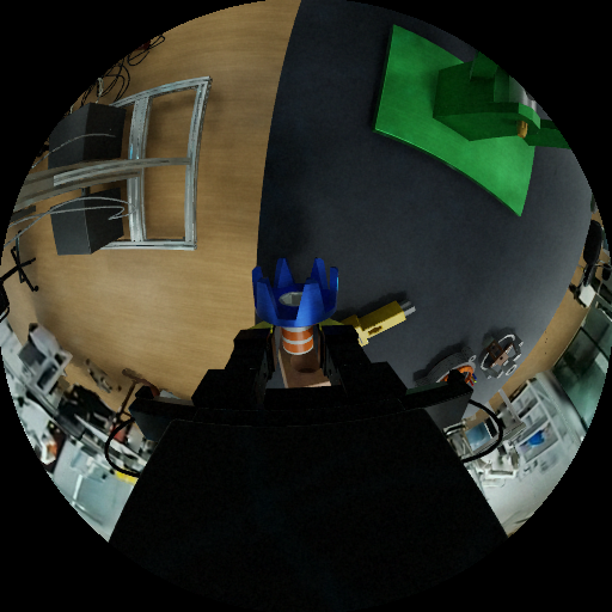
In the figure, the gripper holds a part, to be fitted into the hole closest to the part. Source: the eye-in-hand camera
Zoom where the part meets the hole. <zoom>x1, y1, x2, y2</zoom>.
<zoom>210, 240, 370, 400</zoom>
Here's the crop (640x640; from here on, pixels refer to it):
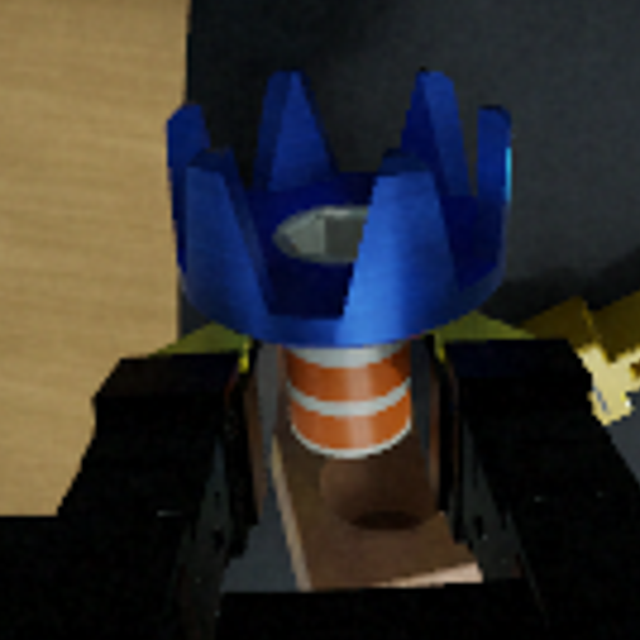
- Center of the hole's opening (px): (386, 480)
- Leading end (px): (351, 418)
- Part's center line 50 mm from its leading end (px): (338, 185)
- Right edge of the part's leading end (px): (411, 416)
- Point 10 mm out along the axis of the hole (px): (386, 447)
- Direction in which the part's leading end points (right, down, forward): [0.02, 0.89, 0.46]
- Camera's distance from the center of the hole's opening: 18.2 cm
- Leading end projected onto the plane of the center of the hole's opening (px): (354, 475)

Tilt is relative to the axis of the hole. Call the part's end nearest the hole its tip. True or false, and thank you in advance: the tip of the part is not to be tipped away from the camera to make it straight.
False

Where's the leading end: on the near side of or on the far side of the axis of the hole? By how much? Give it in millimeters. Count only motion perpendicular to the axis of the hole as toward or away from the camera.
Far side, 2 mm

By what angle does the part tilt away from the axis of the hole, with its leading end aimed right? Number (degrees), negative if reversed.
0
